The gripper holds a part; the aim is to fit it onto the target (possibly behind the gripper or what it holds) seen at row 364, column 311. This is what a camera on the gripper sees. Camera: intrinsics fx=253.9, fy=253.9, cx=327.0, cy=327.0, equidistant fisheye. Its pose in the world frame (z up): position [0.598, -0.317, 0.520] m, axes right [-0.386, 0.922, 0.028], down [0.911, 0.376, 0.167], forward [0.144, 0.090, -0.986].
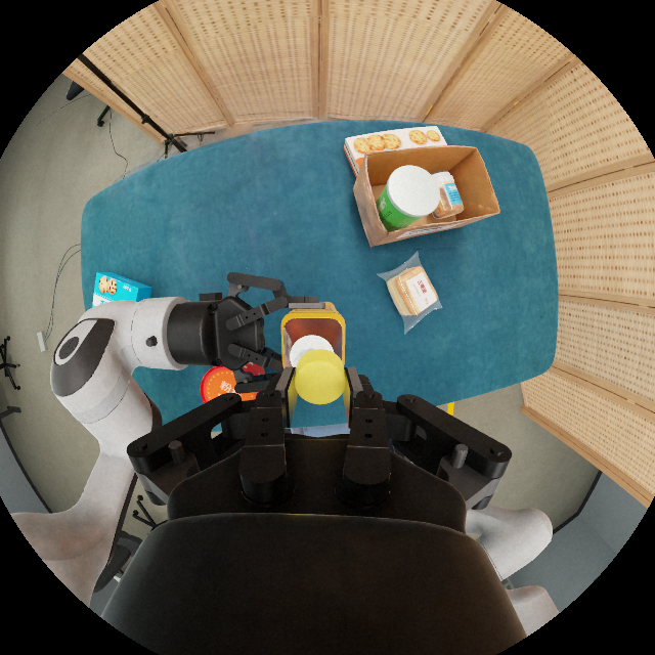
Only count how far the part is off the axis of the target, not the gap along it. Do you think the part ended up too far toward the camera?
No
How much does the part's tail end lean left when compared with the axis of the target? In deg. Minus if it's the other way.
-1
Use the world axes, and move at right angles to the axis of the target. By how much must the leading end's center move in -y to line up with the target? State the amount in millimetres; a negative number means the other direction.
6.2
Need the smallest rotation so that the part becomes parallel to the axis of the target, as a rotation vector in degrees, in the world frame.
[4, -8, 0]
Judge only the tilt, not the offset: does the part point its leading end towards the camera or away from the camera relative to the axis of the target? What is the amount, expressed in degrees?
9 deg towards
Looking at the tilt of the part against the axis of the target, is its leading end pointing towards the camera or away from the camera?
towards
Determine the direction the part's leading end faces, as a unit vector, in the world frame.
[-0.15, -0.06, -0.99]
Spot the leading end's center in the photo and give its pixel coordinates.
(320, 370)
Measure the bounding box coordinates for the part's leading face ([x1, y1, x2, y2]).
[296, 349, 343, 390]
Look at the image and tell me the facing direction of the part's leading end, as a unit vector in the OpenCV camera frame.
[-0.03, -0.32, 0.95]
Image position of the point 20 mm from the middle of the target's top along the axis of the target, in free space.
(310, 374)
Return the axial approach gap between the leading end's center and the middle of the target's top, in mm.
6.3
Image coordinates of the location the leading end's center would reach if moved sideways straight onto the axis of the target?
(311, 367)
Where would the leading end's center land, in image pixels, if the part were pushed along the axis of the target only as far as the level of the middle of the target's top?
(320, 367)
